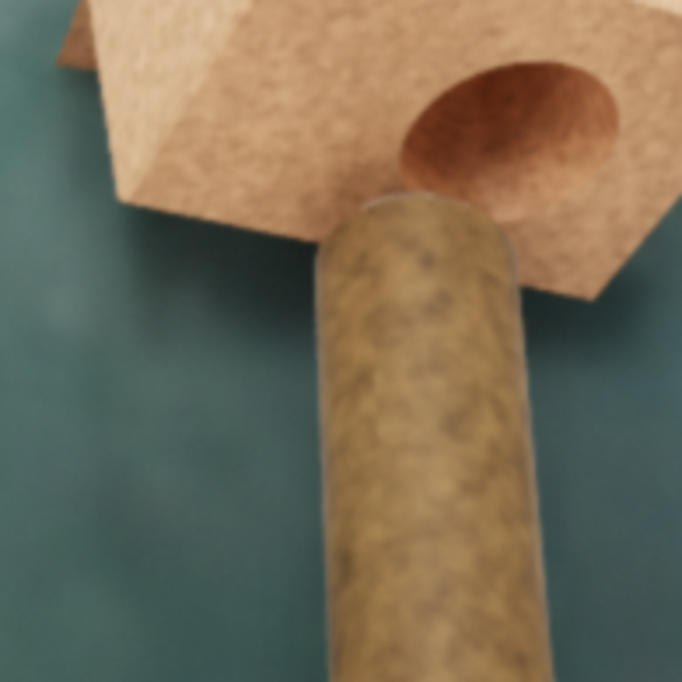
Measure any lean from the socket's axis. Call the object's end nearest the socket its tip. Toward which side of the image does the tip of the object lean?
Right
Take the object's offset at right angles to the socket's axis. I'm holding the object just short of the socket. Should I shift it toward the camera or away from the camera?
I should shift it toward the camera.
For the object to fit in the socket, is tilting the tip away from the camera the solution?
No
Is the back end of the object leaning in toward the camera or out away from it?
toward
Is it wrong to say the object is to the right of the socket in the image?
Yes
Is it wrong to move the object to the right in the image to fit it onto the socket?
No
